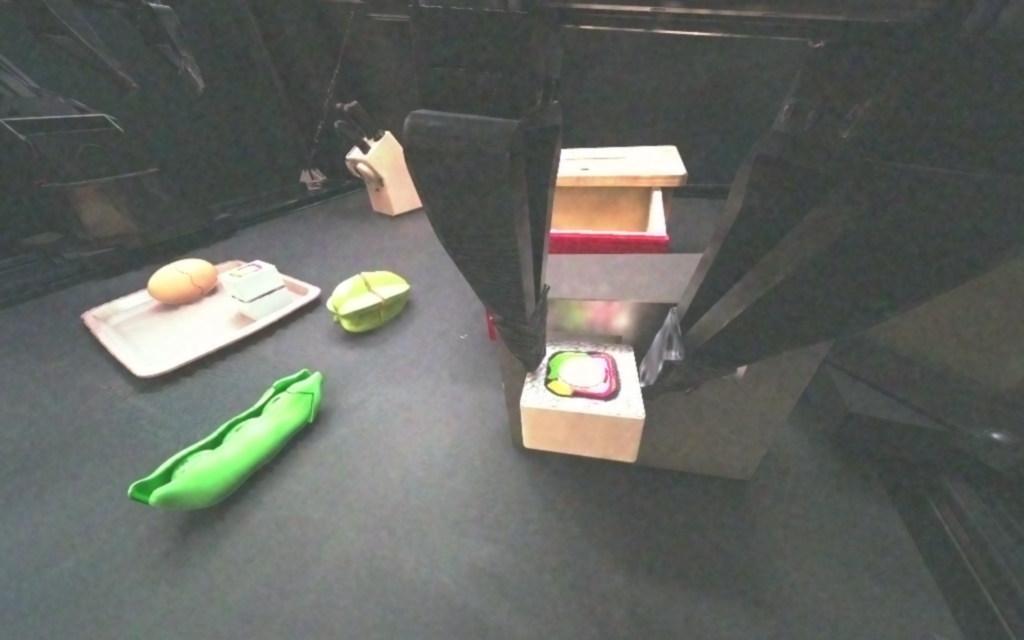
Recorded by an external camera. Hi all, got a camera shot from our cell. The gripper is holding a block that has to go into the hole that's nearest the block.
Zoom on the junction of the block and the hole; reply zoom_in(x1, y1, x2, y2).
zoom_in(430, 270, 670, 510)
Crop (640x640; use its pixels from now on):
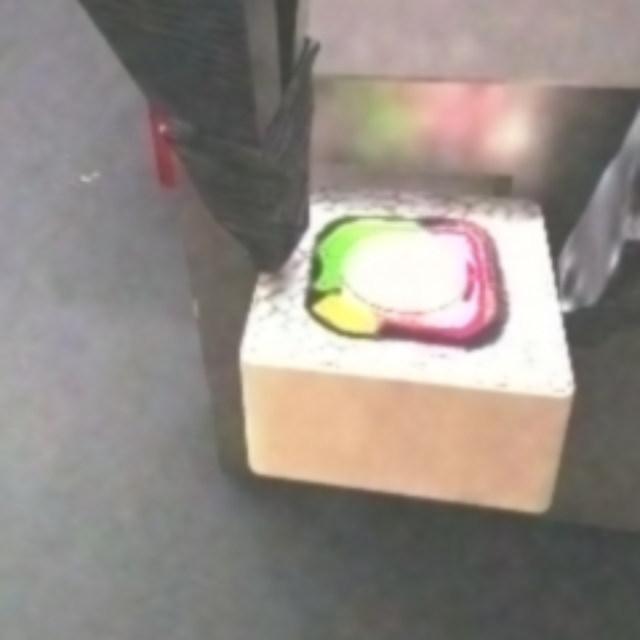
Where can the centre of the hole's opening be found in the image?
(374, 225)
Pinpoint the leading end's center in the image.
(404, 245)
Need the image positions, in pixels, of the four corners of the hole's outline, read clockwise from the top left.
(246, 159), (513, 172), (498, 289), (257, 270)
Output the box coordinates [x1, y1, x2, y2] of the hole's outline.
[246, 159, 513, 289]
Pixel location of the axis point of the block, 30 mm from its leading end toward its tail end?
(395, 397)
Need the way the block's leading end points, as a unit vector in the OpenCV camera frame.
[0.22, -0.52, 0.83]
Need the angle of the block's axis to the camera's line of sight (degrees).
39°
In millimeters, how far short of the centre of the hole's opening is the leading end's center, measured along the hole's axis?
2.7 mm
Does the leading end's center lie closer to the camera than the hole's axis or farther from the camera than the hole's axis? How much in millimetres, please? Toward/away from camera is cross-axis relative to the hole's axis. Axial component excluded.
Farther, 1.1 mm
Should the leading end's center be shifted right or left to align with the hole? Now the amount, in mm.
Left, 4.7 mm
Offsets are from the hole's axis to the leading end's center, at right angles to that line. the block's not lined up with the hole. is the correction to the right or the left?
to the left
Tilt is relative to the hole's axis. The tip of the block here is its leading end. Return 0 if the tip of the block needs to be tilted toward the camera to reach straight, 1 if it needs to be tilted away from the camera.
0
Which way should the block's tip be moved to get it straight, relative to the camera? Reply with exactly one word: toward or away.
toward
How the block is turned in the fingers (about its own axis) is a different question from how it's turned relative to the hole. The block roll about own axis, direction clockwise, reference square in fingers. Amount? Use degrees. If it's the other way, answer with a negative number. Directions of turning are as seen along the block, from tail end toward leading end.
-9
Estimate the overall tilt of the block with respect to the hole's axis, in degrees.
4°
